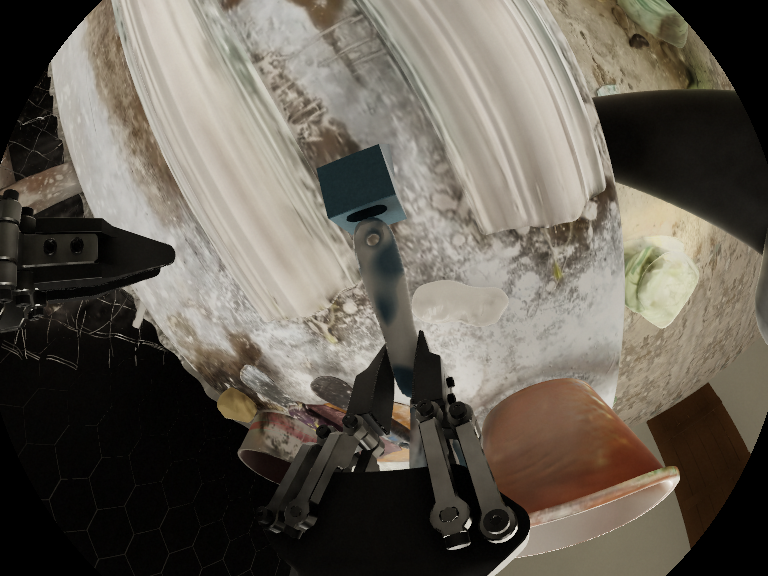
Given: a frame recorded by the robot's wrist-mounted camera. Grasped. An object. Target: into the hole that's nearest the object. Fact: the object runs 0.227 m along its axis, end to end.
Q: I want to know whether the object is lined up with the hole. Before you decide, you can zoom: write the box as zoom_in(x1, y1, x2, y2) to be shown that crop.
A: zoom_in(310, 180, 490, 360)
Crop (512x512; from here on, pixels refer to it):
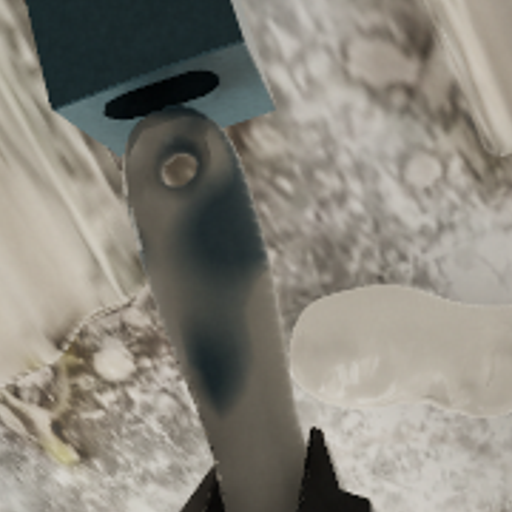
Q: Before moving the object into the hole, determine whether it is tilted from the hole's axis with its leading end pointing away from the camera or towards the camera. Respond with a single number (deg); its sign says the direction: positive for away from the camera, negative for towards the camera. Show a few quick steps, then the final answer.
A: If it were straight, the object would be seen about 70° from end-on
It's seen about 65° from end-on
Its rear end leans 70 - 65 = 5° towards the camera, so its leading end points away from the camera
Final answer: 5
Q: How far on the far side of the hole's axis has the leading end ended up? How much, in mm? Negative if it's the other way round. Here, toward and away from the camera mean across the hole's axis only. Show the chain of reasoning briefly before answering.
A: Leading end at (163, 112), hole at (161, 96)
Gap along the axis ≈ 3.0 mm
Pushed straight in, it lands at (160, 100)
Its miss has a component of 3.7 px away from the camera
Scale that way ≈ 1.63 px/mm
Offset = 3.7 / 1.63 = 2.3 mm
Final answer: 2.3
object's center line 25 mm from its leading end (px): (195, 217)
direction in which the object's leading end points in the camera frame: [-0.28, -0.94, 0.18]
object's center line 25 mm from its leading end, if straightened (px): (194, 220)
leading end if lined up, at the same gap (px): (165, 108)
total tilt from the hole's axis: 5 deg
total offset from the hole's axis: 2.3 mm
